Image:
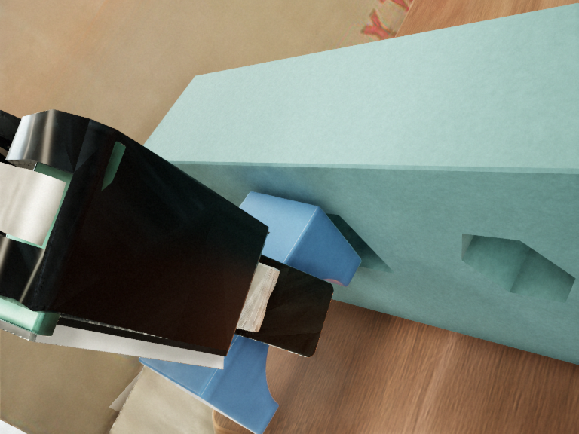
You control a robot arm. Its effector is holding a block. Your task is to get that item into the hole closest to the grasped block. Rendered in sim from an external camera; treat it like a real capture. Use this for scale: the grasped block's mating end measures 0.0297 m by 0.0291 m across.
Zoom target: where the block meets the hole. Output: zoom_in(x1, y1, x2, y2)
zoom_in(150, 94, 490, 434)
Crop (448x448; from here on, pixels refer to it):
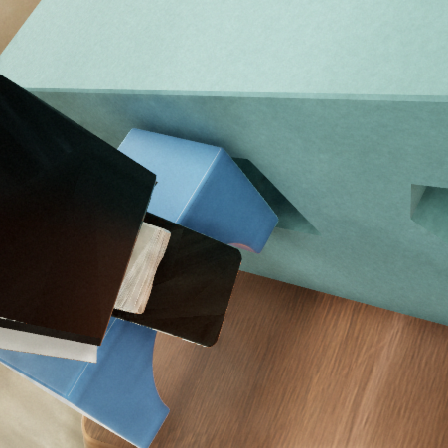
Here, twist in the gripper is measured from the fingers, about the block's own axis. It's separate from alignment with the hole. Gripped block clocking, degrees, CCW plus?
-11°
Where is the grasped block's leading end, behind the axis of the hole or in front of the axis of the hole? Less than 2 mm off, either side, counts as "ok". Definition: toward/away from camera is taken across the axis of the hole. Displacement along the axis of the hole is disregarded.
in front
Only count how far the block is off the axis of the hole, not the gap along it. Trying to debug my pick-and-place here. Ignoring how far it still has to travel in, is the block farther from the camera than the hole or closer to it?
Closer
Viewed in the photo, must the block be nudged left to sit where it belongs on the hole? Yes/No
No
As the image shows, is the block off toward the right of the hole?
No
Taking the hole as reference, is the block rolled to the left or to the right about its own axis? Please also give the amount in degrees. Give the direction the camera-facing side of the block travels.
10° right
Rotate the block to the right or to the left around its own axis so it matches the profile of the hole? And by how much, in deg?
10° left
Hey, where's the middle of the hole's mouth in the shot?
[242, 192]
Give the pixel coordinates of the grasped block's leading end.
[206, 172]
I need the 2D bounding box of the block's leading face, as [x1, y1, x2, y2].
[131, 125, 281, 219]
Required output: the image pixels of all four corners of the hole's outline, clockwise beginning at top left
[165, 149], [249, 158], [323, 236], [237, 219]
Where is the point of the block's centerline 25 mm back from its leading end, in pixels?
[151, 262]
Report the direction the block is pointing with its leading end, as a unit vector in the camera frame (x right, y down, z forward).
[0.50, -0.80, 0.32]
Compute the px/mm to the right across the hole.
4.2
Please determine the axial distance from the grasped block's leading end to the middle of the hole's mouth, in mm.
1
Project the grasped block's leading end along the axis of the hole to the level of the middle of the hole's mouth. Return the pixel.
[209, 167]
